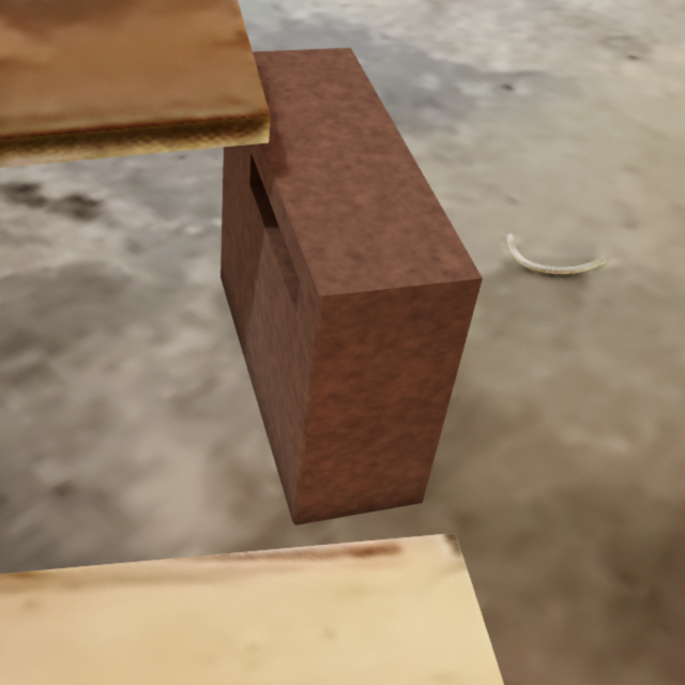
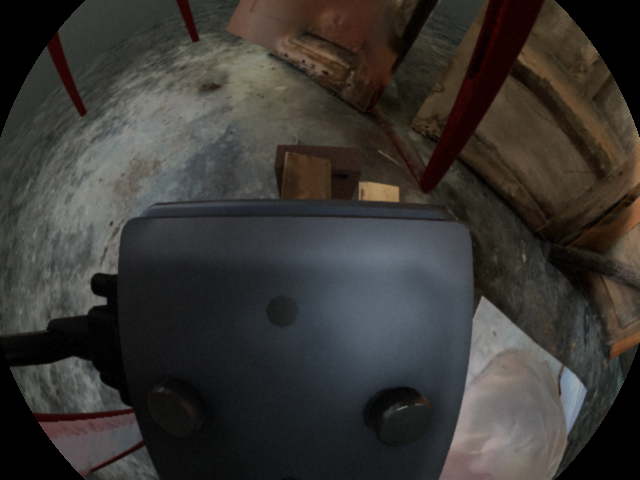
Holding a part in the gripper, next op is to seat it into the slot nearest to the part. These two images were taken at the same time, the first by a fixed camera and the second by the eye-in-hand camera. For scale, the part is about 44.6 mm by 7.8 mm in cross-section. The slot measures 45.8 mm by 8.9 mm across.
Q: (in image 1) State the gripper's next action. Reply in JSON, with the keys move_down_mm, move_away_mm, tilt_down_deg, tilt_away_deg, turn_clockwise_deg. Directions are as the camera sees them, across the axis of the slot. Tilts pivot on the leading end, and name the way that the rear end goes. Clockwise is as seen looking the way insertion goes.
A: {"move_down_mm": 36.7, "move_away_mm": 0.4, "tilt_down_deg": -2, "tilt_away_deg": -1, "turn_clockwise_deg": -12}
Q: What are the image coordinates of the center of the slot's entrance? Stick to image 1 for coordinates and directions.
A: (272, 228)
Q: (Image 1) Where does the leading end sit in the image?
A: (251, 54)
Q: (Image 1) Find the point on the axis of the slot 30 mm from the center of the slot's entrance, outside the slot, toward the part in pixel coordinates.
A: (133, 241)
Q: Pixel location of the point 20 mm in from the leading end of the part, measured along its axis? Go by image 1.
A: (155, 61)
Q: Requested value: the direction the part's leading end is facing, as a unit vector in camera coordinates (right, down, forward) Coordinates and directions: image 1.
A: [0.96, -0.15, 0.24]
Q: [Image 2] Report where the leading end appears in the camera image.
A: (308, 157)
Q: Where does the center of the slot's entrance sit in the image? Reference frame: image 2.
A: (326, 175)
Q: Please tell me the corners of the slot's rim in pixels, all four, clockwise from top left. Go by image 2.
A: (305, 172), (348, 174), (346, 179), (305, 177)
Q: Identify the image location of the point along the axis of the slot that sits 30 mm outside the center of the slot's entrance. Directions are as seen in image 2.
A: (326, 199)
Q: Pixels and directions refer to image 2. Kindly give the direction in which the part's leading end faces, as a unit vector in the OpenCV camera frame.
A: [0.01, -0.95, 0.31]
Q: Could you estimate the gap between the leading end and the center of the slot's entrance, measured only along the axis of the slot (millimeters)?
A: 2
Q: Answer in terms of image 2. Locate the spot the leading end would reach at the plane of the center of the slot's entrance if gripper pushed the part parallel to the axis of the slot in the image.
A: (308, 156)
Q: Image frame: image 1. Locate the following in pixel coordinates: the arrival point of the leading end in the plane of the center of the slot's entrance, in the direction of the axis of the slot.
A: (258, 53)
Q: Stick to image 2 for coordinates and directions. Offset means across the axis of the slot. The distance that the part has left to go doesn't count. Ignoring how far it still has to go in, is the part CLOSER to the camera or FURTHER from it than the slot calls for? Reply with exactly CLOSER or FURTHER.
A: CLOSER
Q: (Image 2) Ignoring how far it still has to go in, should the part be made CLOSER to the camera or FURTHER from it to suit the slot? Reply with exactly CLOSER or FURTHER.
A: FURTHER
